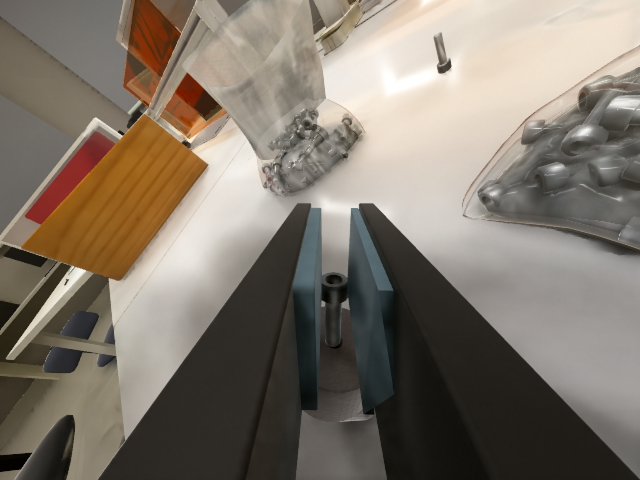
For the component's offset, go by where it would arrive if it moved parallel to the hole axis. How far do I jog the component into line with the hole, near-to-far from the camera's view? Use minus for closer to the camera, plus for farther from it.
+2.2 mm
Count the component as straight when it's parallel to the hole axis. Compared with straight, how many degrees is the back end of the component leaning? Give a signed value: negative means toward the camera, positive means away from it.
+6.1°
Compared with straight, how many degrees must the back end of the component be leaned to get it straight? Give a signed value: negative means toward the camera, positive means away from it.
-6.1°
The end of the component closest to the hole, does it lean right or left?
It leans right.
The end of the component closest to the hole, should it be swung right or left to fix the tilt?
It should be swung left.
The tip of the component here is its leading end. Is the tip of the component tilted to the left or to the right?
The tip is tilted to the right.
